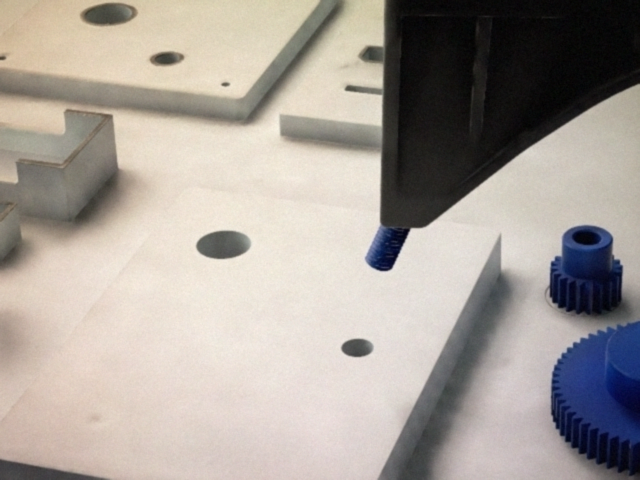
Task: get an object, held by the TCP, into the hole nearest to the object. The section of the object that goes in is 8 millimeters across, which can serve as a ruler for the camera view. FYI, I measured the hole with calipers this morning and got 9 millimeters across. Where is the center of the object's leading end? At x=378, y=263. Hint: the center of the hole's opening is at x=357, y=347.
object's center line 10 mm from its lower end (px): x=392, y=234
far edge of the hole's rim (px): x=357, y=338
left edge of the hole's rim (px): x=341, y=348
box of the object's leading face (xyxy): [365, 253, 392, 272]
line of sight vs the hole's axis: 56°
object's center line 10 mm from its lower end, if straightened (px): x=377, y=231
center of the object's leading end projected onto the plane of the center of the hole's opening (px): x=380, y=348
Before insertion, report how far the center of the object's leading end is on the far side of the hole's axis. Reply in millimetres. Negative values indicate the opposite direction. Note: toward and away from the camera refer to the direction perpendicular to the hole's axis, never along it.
-0.6
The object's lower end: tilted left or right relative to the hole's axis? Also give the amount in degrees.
left, 22°
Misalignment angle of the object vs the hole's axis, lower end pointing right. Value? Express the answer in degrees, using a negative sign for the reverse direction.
-22
